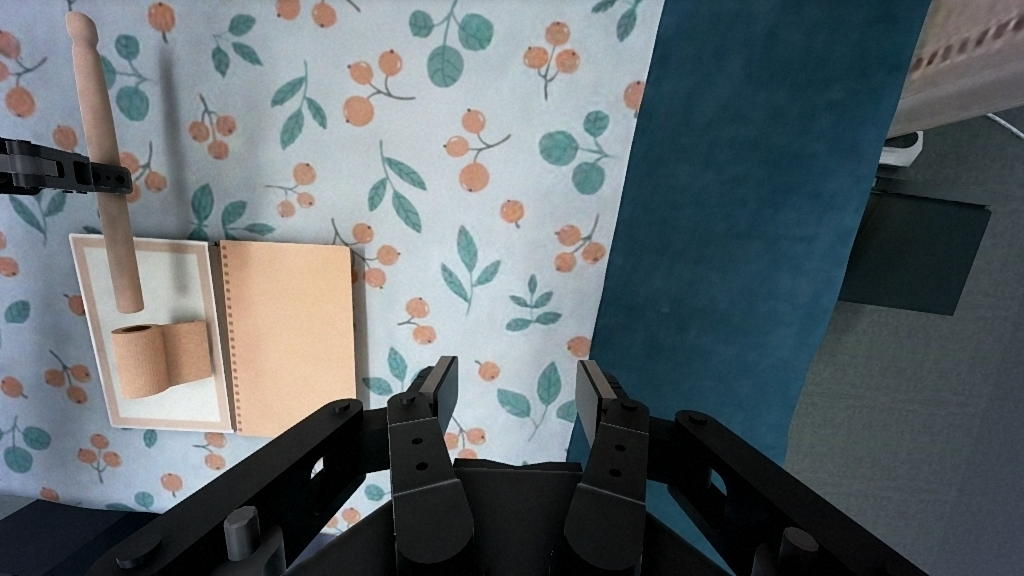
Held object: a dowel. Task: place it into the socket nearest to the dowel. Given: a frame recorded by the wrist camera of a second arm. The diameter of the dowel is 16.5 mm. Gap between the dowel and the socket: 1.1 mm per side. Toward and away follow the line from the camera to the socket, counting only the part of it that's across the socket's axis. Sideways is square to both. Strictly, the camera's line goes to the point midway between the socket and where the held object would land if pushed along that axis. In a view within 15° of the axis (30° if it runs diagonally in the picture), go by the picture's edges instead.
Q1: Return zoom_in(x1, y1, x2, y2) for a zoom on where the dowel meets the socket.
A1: zoom_in(70, 240, 190, 360)
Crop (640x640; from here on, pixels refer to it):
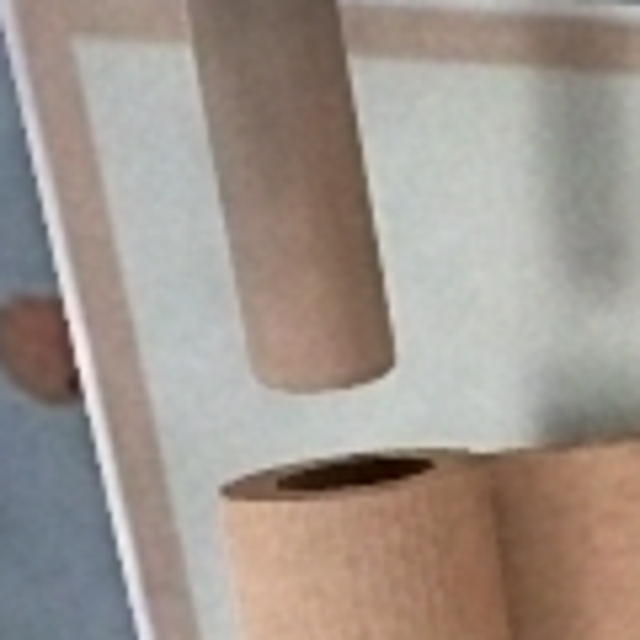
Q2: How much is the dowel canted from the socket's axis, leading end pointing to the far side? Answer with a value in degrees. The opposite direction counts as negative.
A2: +2
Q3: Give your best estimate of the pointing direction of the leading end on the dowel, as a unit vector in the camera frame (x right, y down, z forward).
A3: [-0.06, 0.98, 0.20]
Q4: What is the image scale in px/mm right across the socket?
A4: 8.7
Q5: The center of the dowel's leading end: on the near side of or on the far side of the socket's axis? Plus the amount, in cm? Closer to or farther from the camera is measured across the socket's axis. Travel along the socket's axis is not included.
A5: Hard to tell from this view: probably between 0.50 cm to the near side and 1.20 cm to the far side. I'd look again from closer, or from another side.
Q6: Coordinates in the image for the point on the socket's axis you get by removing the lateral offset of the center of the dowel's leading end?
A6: [343, 386]
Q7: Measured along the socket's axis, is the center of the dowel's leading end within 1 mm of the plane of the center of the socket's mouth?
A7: No
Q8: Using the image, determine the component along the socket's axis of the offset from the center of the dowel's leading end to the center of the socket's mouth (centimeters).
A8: 1.54
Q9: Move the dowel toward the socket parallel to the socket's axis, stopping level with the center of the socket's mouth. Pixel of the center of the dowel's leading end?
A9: [343, 477]
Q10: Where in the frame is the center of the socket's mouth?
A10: [357, 473]
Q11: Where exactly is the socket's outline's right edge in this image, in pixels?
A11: [436, 463]
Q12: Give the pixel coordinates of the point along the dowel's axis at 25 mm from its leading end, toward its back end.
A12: [304, 244]
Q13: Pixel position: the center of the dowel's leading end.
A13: [329, 389]
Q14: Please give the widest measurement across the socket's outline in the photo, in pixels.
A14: 163
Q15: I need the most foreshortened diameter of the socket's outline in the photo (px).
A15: 25
